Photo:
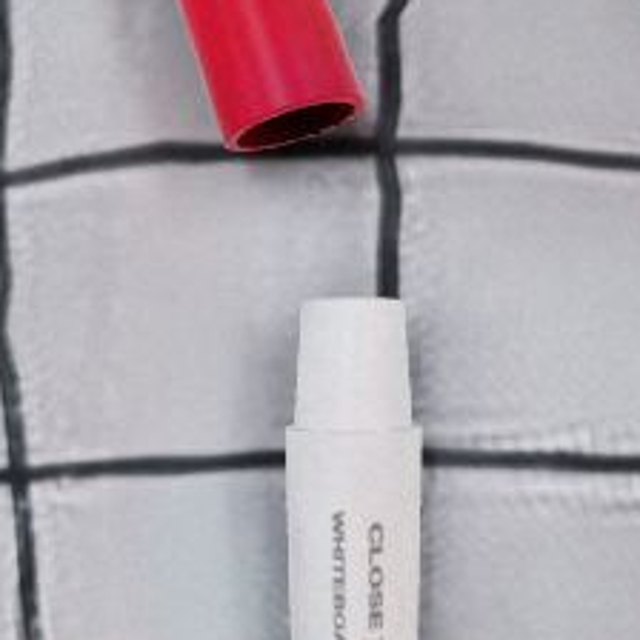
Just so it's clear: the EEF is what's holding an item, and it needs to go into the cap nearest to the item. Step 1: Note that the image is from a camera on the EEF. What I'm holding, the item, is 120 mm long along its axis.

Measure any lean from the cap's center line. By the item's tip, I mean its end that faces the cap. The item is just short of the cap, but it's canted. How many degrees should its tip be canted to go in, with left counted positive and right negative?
+17°
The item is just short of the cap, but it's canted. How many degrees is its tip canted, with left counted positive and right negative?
-17°
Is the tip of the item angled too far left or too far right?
Too far right
